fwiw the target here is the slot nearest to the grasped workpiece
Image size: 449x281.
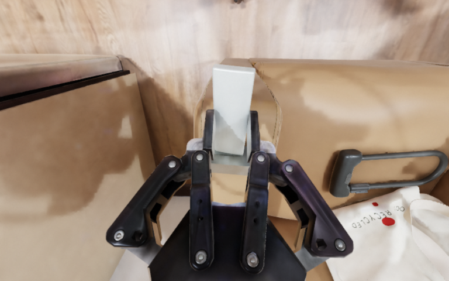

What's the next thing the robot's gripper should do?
Tilt the grasped workpiece's back end 8.0° nearer to the camera, pivoting on its leading end. Twist it 6.3° anticlockwise, as seen from its back end. Move the grasped workpiece 0.7 mm to the left and 0.6 mm further from the camera. Then guide it straight in.
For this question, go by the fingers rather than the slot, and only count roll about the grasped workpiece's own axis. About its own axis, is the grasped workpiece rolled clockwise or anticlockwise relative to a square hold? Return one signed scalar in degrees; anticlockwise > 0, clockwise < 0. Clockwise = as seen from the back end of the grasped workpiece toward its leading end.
-9.3
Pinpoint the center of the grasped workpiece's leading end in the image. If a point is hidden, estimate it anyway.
[229, 151]
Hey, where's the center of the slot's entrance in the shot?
[228, 152]
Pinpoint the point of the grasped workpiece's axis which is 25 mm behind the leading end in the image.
[230, 134]
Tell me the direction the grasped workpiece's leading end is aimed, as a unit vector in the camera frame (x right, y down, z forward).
[-0.02, 0.68, 0.73]
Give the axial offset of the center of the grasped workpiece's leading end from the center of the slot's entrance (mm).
3.6 mm
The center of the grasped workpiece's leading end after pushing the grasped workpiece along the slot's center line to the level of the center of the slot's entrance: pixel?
[229, 153]
